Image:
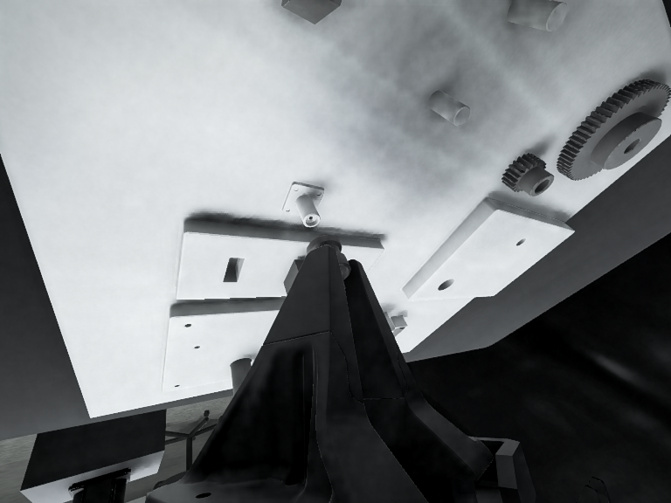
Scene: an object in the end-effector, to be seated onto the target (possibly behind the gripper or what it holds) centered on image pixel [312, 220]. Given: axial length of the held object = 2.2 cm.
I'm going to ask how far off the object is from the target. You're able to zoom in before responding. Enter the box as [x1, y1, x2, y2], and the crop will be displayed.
[280, 200, 380, 300]
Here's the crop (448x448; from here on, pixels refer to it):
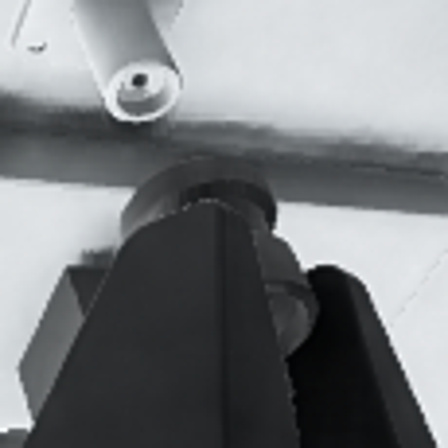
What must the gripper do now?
Move the object 0.17 cm away from the viewer. Then push it straight on.
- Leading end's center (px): [193, 209]
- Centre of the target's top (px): [145, 93]
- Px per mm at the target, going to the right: 9.6
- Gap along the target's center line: 1.85 cm
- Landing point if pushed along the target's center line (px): [137, 84]
